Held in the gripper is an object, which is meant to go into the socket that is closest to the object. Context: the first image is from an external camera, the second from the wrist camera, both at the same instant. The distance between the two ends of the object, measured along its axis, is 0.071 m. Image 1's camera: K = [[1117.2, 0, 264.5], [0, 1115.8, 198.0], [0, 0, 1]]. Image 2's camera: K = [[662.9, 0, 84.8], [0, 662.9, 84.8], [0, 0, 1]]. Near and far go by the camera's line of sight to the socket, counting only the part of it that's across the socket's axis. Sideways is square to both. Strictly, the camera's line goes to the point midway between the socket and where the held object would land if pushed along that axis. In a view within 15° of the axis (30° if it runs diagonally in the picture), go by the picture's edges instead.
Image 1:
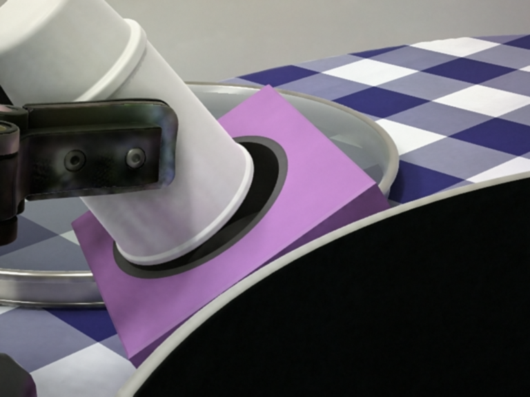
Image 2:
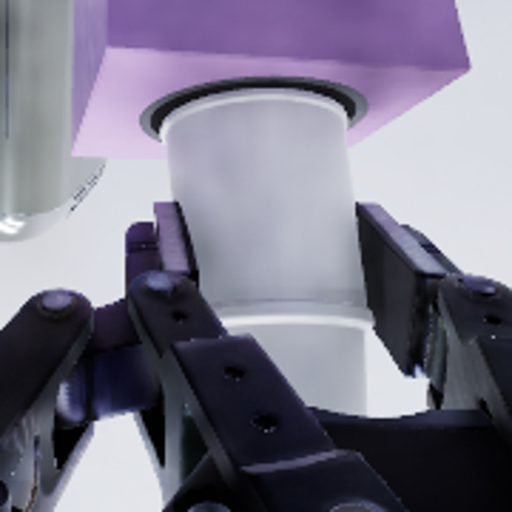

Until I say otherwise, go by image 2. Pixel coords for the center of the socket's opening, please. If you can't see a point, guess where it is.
x=250, y=119
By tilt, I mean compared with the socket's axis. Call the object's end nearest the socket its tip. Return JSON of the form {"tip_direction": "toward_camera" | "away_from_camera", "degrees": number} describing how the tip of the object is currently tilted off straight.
{"tip_direction": "away_from_camera", "degrees": 3}
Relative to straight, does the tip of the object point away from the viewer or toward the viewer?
away
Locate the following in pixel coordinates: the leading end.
x=251, y=126
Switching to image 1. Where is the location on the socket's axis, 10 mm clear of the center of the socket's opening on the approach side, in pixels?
x=179, y=177
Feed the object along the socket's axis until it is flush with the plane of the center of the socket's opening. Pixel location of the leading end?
x=190, y=211
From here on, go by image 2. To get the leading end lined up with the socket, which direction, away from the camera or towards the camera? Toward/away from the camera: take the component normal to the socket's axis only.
away
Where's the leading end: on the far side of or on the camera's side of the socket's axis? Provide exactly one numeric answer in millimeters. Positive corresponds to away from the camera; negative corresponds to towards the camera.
-3
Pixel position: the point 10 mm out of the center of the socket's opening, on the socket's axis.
x=253, y=156
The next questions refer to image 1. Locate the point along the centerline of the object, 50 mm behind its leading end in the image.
x=73, y=69
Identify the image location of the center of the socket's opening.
x=198, y=203
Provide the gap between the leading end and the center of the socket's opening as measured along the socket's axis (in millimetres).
3 mm
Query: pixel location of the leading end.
x=185, y=203
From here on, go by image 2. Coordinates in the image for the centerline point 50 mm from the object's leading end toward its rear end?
x=275, y=334
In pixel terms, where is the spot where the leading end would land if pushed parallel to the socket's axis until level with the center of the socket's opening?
x=250, y=115
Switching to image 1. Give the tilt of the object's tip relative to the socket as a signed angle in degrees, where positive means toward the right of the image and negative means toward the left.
+3°
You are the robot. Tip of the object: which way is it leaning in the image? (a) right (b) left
a
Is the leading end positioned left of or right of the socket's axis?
left
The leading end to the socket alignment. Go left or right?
right
